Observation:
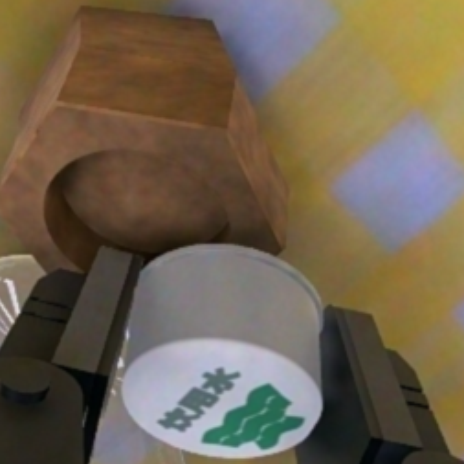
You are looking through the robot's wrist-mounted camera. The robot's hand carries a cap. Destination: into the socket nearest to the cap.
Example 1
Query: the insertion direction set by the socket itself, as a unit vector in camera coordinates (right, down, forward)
[0.09, -0.76, 0.65]

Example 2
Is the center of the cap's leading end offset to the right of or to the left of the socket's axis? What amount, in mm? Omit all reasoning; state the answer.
17.2 mm right

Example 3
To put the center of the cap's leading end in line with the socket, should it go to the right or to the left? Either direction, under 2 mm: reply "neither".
left

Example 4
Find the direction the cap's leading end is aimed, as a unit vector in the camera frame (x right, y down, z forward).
[0.09, -0.77, 0.63]

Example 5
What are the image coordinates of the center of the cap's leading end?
(225, 313)

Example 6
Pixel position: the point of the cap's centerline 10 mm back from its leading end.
(219, 362)

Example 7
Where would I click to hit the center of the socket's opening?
(137, 227)

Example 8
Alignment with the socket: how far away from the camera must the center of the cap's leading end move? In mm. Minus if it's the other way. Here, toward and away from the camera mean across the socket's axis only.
-0.1

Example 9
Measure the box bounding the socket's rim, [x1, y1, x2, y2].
[43, 149, 230, 292]

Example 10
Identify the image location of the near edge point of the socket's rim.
(146, 152)

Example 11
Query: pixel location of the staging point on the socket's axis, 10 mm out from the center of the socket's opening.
(126, 268)

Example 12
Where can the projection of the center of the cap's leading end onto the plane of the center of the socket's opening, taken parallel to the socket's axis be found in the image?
(234, 247)

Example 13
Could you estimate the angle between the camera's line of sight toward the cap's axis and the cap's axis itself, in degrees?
50

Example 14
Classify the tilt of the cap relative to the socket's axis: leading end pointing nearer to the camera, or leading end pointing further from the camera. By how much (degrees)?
1° nearer

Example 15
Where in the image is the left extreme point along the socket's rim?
(43, 208)
